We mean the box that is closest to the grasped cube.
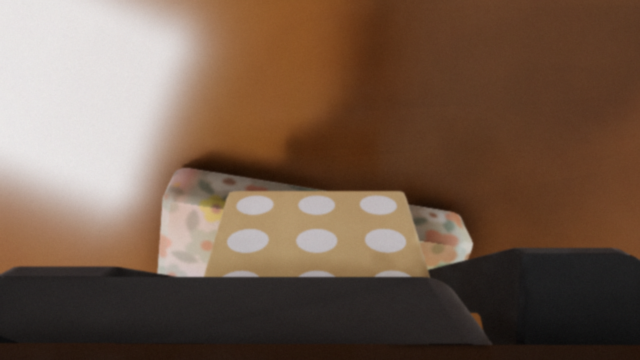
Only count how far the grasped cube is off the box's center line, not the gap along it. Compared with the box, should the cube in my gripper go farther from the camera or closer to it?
It should go farther from the camera.
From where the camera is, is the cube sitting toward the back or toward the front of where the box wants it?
front
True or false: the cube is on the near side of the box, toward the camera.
True
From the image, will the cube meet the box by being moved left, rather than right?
Yes
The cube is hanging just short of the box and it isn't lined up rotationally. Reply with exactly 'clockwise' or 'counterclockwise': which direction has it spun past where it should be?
counterclockwise
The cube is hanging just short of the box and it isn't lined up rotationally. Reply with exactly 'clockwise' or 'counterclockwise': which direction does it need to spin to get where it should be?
clockwise
